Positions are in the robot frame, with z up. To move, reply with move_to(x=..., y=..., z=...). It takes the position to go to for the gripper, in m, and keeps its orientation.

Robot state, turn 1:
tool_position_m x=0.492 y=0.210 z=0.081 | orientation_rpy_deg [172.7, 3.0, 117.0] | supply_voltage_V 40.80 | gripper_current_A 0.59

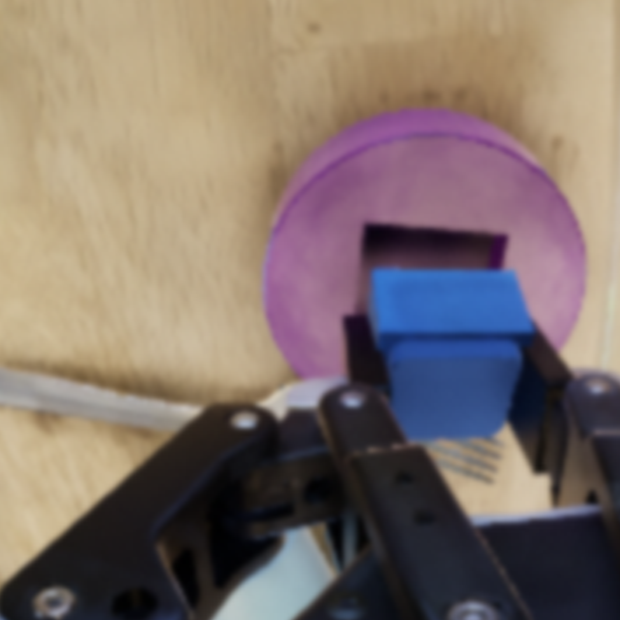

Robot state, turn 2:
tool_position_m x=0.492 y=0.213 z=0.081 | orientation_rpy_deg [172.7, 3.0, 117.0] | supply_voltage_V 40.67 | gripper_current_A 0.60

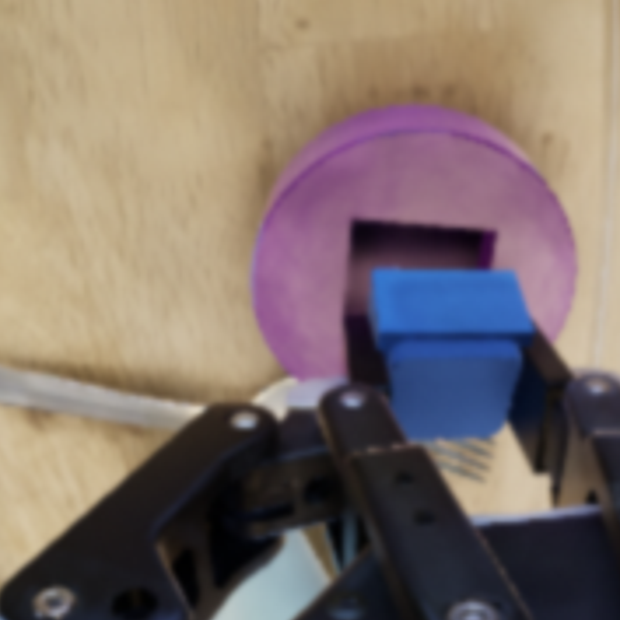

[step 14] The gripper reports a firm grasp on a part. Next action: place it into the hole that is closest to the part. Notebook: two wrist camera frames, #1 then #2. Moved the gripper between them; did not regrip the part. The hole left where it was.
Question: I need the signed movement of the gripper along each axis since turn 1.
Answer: x=0.000 y=0.003 z=0.000
